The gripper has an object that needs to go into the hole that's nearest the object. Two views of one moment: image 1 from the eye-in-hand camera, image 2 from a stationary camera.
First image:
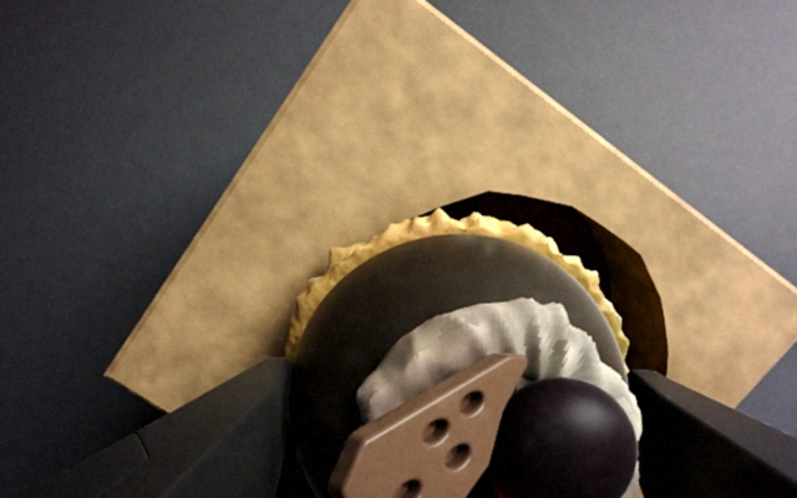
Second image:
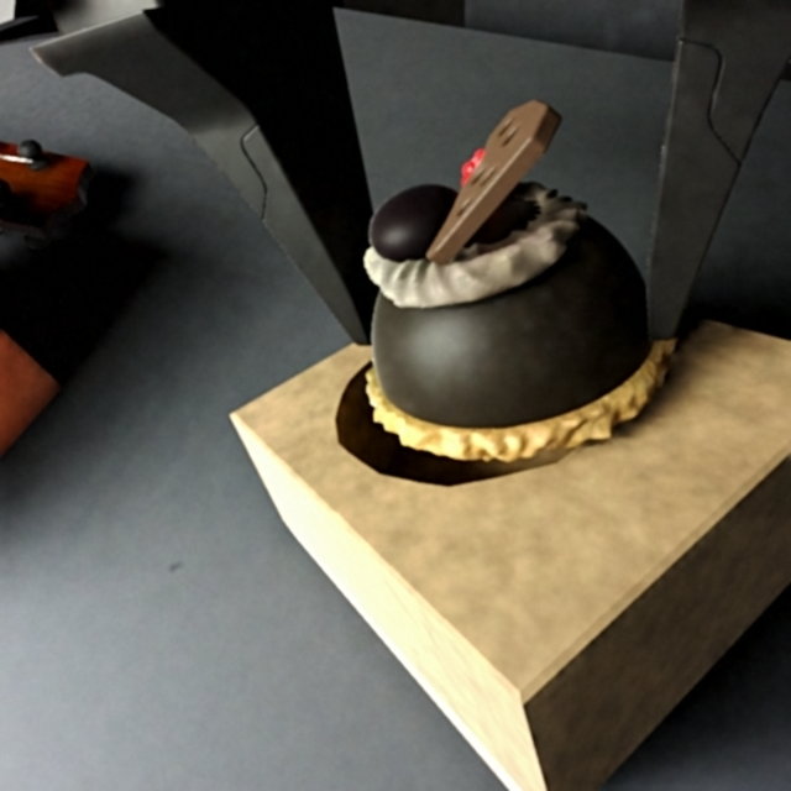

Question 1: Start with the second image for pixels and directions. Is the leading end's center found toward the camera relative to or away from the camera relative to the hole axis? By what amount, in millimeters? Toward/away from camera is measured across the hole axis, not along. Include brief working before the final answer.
The second image: leading end at [514, 368], hole at [475, 383]
The first image: leading end at [449, 375], hole at [495, 361]
Let g be the gap along the axis, d the offset away from the second image's camera, and s the offset to the right in the second image
s ≈ 9.2 mm
In the second image it looks 1.2 mm out along the axis: 0.83 g + 0.55 d - 0.02 s = 1.2
In the first image it looks -0.8 mm out along the axis: 0.43 g + 0.9 d - 0.07 s = -0.8
Solving: g = 2.6 mm, d = -1.4 mm
Answer: 1.4 mm toward

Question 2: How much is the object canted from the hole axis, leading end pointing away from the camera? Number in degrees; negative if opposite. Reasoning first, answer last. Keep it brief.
If it were straight, the object would be seen about 57° from end-on
It's seen about 56° from end-on
Its rear end leans 57 - 56 = 1° toward the camera, so its leading end points away from the camera
Answer: 1
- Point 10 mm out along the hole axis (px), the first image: [505, 384]
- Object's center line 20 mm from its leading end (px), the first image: [461, 428]
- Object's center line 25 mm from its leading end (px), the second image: [494, 265]
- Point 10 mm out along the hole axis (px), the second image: [466, 345]
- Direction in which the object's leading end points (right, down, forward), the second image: [0.26, 0.79, 0.55]
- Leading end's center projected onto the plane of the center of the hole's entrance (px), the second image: [516, 378]
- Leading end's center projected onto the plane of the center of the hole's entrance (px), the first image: [448, 369]
